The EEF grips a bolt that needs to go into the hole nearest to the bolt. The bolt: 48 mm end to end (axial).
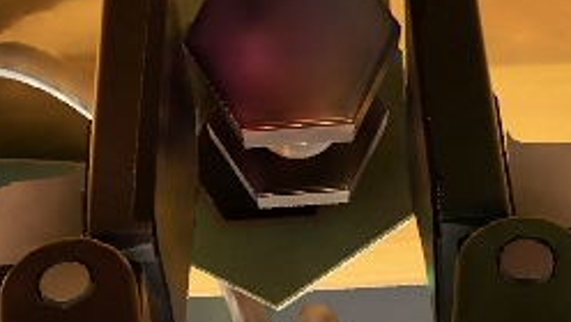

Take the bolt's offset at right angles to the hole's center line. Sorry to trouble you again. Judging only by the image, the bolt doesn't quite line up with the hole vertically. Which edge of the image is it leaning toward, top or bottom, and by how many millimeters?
Top, 1 mm

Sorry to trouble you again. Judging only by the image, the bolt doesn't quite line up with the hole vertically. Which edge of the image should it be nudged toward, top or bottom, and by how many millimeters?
Bottom, 1 mm

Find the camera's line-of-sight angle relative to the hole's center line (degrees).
7

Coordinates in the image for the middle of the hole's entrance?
[265, 141]

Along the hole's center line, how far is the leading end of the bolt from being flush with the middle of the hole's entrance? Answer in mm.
Hard to tell when looking along the axis: roughly 0 to 20 mm. A look from the side would help.

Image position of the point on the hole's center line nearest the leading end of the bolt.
[264, 138]

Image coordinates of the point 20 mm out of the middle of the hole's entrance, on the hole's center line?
[261, 122]

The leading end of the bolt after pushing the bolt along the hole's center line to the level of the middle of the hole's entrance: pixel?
[298, 135]

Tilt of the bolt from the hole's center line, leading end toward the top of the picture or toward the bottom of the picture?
down

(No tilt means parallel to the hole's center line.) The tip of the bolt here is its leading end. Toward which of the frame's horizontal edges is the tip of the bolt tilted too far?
Toward the bottom edge
